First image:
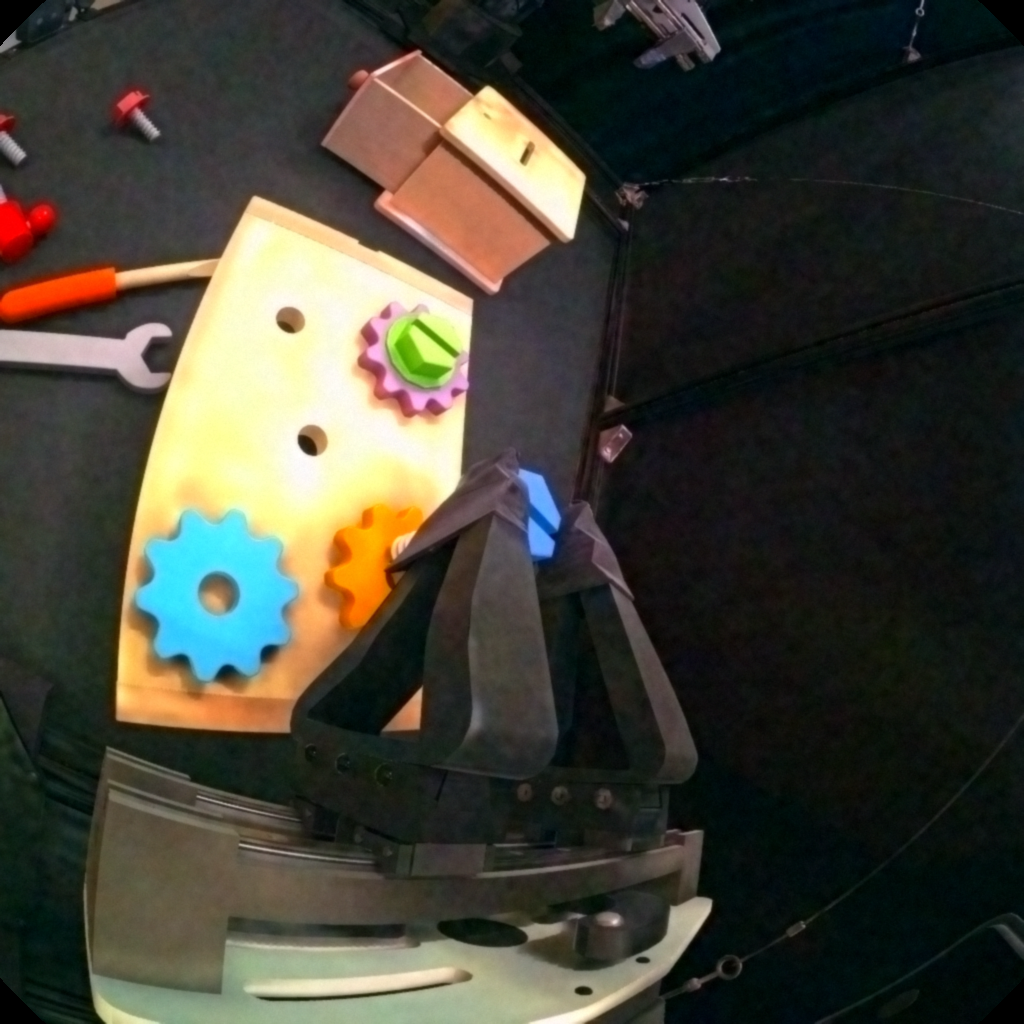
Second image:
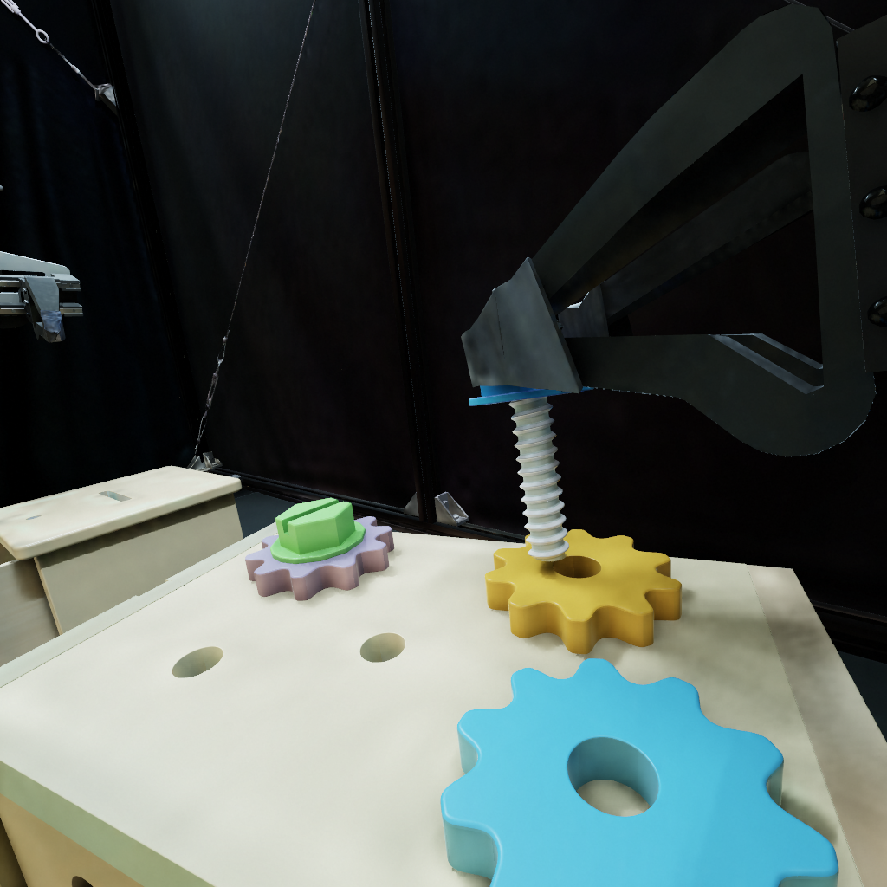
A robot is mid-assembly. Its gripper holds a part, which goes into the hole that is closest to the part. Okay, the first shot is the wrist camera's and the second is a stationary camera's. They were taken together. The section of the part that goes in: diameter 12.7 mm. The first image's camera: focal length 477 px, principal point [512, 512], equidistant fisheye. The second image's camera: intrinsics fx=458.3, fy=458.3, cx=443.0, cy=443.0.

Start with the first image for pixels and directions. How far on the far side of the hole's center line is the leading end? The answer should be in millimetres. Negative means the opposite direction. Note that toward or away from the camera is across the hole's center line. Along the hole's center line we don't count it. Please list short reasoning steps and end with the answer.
The first image: leading end at [401, 551], hole at [402, 575]
The second image: leading end at [546, 556], hole at [576, 566]
Let g be the gap along the axis, d the offset away from the first image's camera, and s the offset downward in the first image
s ≈ -8.4 mm
In the first image it looks 1.1 mm out along the axis: 0.51 g + 0.86 d + 0.04 s = 1.1
In the second image it looks 2.5 mm out along the axis: 0.88 g + 0.46 d + 0.07 s = 2.5
Solving: g = 3.8 mm, d = -0.6 mm
So: -0.6
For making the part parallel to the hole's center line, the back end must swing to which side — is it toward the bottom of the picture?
Yes
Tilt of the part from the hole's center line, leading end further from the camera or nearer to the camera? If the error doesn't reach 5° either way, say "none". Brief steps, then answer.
Leading end at [401, 551]
50 mm back along its center line: [506, 517]
If it were straight, that would be at [493, 528]
The difference has a component of 16.1 px further from the camera
At about 2.64 px/mm, that's 16.1 / 2.64 = 6.1 mm
Its back end leans asin(6.1 / 50) = 7° that way, so its leading end points nearer to the camera
So: Nearer
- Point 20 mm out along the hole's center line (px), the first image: [432, 570]
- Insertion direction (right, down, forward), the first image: [-0.68, 0.19, 0.71]
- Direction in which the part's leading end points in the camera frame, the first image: [-0.75, 0.25, 0.61]
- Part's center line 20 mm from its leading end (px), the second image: [538, 489]
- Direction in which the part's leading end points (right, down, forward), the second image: [0.14, 0.99, 0.09]
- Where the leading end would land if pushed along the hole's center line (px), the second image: [547, 568]
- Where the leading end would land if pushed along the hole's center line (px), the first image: [396, 552]
